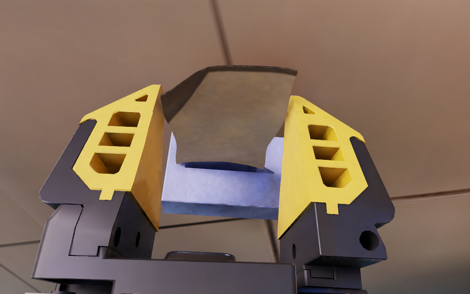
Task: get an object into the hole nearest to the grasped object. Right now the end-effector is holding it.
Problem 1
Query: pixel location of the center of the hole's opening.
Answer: (230, 166)
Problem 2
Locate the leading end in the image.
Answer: (220, 164)
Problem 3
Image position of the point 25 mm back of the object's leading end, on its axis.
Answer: (222, 149)
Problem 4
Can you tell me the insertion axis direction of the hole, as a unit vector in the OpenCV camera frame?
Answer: [-0.09, 0.52, 0.85]
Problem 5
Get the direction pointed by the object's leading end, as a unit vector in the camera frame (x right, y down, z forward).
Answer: [-0.09, 0.39, 0.92]
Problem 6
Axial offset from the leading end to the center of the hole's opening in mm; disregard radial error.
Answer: 0.2 mm
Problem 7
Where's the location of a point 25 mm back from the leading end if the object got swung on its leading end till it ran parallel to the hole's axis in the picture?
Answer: (222, 143)
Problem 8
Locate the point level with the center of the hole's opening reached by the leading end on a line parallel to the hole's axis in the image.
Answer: (220, 164)
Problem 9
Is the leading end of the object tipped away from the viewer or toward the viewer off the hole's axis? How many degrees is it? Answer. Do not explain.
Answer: Away, 8.1°
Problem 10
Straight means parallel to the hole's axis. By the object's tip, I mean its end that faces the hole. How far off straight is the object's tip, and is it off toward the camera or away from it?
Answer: 8.1°, away from the camera
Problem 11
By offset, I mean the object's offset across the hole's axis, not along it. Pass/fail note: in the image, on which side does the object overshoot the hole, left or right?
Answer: Left
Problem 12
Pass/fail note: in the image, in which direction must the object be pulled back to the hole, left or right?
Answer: Right
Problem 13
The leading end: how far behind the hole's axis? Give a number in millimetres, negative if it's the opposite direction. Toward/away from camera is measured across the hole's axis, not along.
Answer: 0.4
